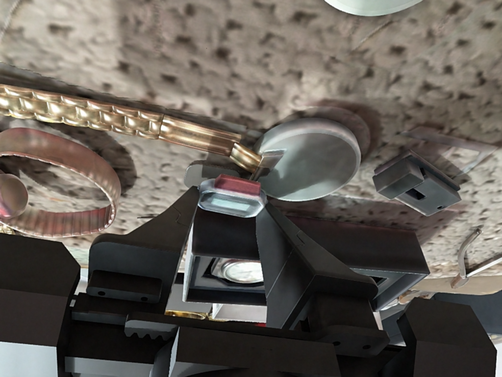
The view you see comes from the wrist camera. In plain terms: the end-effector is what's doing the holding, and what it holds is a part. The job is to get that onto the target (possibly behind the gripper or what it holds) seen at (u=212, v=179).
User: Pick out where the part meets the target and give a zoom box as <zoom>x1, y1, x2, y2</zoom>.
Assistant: <zoom>150, 70, 320, 240</zoom>
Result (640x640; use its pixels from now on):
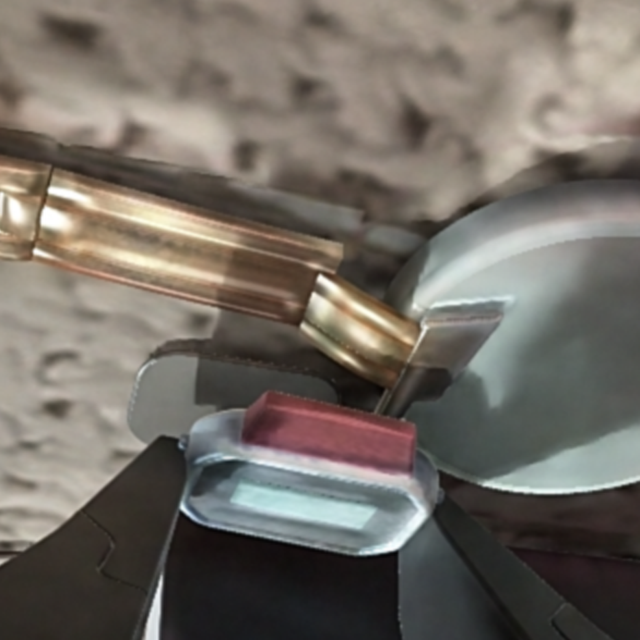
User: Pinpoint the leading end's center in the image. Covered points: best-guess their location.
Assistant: [307, 461]
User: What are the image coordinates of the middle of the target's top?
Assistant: [233, 413]
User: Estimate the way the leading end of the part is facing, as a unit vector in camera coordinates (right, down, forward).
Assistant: [0.09, -0.89, 0.44]
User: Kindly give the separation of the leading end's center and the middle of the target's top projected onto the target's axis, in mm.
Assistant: 10.2 mm
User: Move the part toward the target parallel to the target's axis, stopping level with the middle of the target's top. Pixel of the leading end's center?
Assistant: [306, 405]
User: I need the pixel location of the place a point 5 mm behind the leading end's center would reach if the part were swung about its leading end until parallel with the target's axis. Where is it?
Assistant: [308, 490]
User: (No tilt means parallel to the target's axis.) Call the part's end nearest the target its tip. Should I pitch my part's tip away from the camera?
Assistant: Yes.
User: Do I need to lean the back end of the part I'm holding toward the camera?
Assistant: Yes.
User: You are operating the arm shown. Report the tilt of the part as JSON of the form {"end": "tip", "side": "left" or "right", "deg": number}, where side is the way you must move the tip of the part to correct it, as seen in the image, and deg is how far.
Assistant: {"end": "tip", "side": "left", "deg": 7}
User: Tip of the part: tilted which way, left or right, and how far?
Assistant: 7° to the right
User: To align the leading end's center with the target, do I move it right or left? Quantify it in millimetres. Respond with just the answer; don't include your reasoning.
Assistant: left, 10.7 mm
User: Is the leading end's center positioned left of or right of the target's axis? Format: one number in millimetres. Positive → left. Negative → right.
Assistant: -10.7
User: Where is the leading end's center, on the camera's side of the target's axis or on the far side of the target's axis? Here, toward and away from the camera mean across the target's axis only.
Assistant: camera's side
